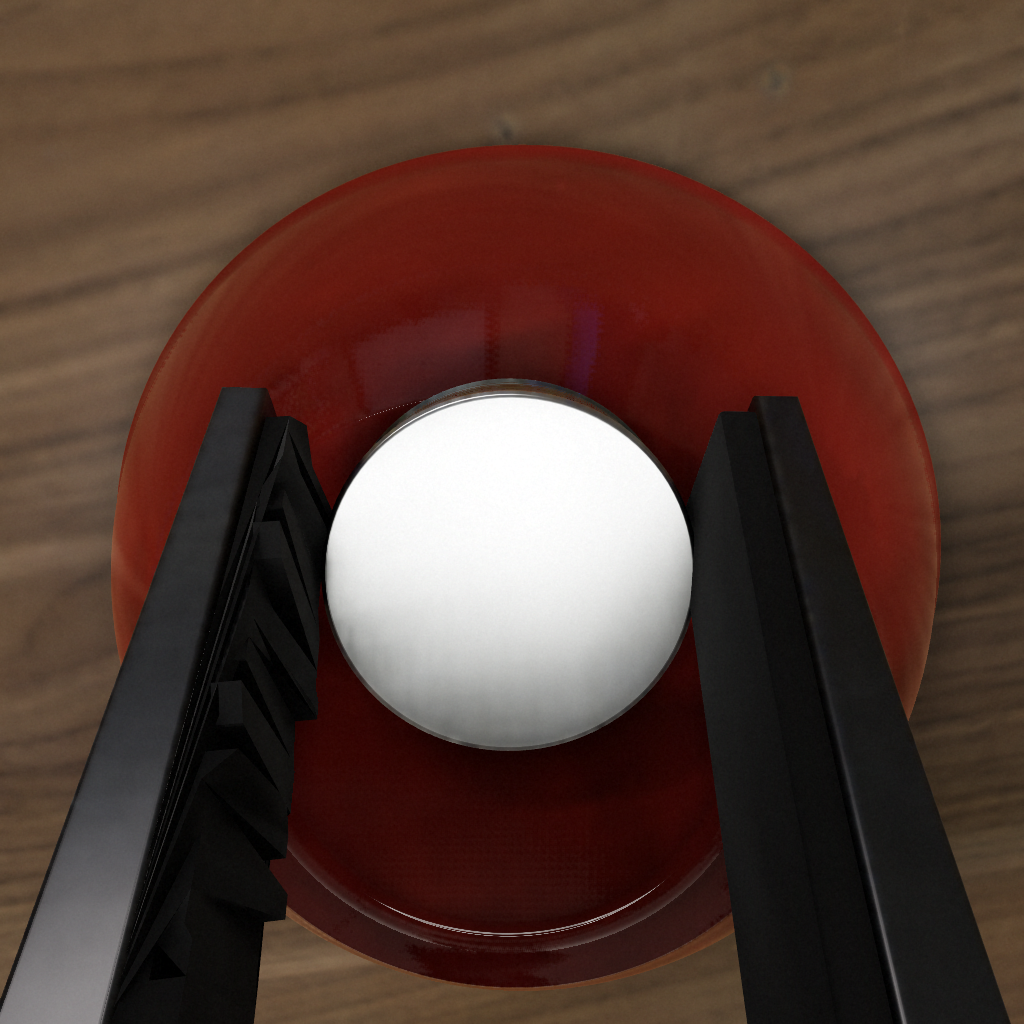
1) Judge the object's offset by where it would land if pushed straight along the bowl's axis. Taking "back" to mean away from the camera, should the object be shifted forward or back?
back
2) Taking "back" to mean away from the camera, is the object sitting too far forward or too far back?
too far forward
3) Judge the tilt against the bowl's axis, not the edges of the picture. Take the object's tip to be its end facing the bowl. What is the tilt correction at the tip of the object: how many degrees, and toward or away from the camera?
2° toward the camera
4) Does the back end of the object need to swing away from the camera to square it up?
Yes
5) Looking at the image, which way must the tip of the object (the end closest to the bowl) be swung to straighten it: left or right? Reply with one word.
right
